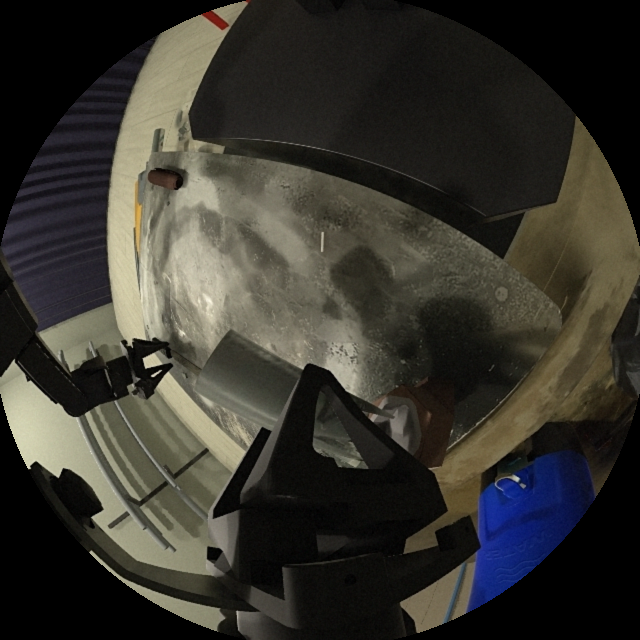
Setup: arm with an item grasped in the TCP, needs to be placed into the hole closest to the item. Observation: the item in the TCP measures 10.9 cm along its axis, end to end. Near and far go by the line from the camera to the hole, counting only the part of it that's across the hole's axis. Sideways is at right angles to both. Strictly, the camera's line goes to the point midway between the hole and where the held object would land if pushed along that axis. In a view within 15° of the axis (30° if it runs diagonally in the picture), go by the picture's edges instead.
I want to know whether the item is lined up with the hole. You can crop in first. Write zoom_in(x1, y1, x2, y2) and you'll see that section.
zoom_in(170, 240, 550, 620)
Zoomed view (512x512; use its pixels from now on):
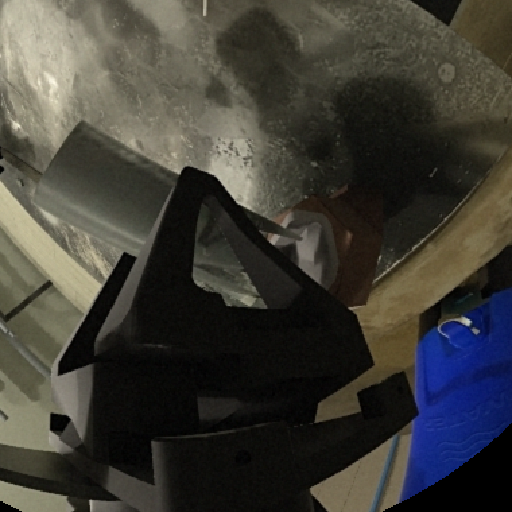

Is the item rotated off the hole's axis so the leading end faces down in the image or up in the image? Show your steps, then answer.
Leading end at (278,266)
50 mm back along its center line: (187,230)
If it were straight, that would be at (181,252)
The difference has a component of 23.1 px up in the image
At about 2.42 px/mm, that's 23.1 / 2.42 = 9.5 mm
Its back end leans asin(9.5 / 50) = 11° that way, so its leading end points down in the image
=> down

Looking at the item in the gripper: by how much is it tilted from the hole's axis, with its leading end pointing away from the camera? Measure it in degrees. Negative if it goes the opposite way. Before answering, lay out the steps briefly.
If it were straight, the item would be seen about 50° from end-on
It's seen about 52° from end-on
Its back end leans 52 - 50 = 2° away from the camera, so its leading end points towards the camera
=> -2
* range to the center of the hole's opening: 15.9 cm
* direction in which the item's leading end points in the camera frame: [0.84, 0.50, 0.21]
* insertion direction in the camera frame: [0.88, 0.34, 0.32]

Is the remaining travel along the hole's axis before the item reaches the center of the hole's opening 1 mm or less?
no
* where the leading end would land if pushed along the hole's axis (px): (296,267)
